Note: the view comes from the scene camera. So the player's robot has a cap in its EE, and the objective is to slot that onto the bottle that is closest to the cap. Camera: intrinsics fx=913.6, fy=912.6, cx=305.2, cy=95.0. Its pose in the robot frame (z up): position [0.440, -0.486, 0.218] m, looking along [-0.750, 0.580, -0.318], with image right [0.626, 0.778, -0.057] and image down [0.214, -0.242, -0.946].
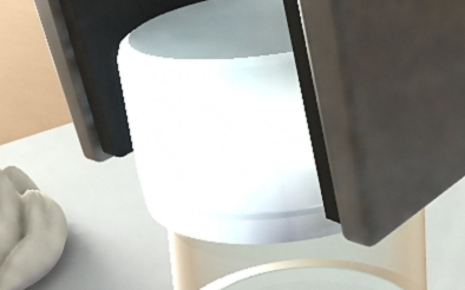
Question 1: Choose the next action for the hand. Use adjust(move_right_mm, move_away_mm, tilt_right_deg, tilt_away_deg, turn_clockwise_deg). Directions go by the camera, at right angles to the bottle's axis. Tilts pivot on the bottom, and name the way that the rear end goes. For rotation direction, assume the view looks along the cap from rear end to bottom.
adjust(0.0, -0.2, 4, 0, 0)
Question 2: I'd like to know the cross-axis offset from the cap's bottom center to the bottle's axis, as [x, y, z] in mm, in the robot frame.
[0.1, -0.1, 0.0]
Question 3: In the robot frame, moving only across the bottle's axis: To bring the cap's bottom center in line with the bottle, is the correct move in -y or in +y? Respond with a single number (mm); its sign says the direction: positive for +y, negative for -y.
-0.1
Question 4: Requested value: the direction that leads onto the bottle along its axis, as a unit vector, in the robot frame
[0.00, 0.00, -1.00]
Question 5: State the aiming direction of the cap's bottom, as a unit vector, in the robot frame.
[0.05, 0.05, -1.00]
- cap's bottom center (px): (293, 173)
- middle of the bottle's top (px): (294, 199)
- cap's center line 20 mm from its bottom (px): (271, 20)
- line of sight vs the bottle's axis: 65.1°
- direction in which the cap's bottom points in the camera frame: [0.12, 0.94, 0.31]
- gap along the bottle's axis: 3.5 mm
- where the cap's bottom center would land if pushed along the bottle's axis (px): (294, 198)
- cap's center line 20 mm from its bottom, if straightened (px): (282, 20)
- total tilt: 3.9°
